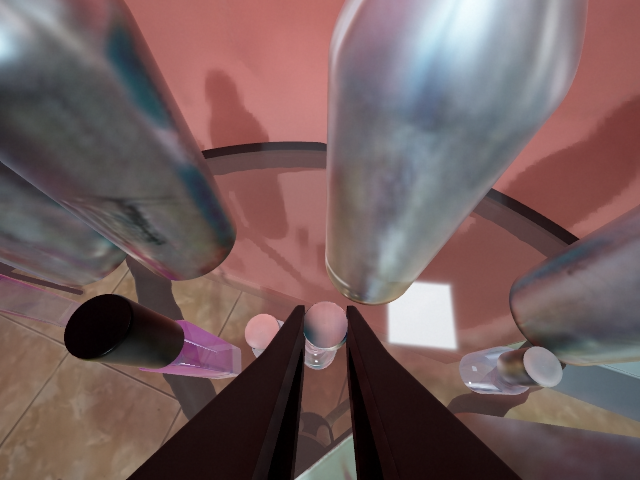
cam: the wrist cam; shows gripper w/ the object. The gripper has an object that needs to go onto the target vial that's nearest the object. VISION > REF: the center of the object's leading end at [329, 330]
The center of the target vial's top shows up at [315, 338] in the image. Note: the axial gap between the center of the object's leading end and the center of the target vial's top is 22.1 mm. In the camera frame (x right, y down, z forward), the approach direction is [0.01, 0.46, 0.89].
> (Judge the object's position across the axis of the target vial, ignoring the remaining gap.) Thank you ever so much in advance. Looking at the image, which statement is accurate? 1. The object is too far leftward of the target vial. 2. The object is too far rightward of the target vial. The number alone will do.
2
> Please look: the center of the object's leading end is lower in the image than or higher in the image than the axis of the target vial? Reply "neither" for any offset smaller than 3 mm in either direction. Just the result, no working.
neither
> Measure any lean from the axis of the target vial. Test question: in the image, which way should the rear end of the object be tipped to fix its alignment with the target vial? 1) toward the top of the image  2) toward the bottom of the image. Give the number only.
1
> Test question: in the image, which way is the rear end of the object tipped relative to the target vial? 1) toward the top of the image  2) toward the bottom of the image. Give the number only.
2
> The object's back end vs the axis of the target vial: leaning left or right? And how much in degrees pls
6° left
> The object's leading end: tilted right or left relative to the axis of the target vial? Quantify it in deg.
6° right
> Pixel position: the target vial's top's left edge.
[303, 338]
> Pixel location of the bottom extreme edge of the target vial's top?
[315, 351]
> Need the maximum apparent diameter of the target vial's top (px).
26
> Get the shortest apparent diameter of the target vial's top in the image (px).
25
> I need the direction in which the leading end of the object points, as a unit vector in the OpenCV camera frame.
[0.11, 0.38, 0.92]
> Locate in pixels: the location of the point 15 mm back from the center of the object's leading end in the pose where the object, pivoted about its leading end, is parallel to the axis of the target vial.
[330, 323]
